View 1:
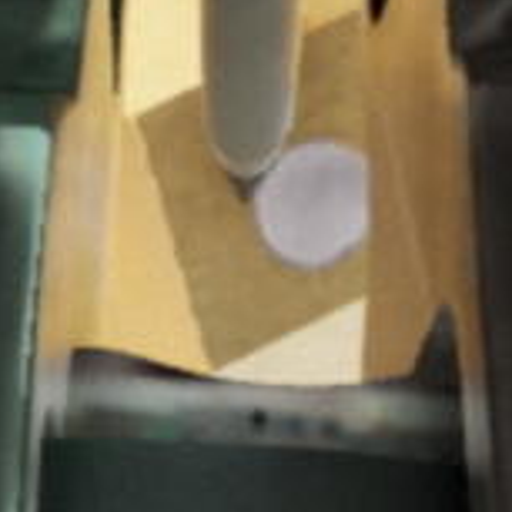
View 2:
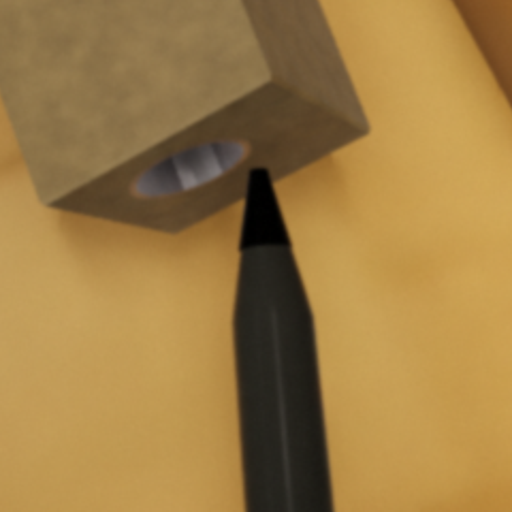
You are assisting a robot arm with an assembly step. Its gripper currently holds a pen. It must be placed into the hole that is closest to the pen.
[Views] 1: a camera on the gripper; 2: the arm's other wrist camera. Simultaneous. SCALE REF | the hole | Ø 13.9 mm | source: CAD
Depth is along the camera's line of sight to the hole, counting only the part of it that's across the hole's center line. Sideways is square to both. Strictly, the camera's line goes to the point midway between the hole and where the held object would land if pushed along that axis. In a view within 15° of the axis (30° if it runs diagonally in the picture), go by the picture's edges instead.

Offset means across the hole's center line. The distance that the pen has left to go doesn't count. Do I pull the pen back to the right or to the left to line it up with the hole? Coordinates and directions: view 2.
left

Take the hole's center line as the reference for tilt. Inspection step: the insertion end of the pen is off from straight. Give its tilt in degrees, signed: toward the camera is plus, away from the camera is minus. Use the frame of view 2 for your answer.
4°

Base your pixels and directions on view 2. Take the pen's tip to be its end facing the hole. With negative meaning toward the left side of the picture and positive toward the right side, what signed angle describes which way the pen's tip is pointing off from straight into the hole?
+16°
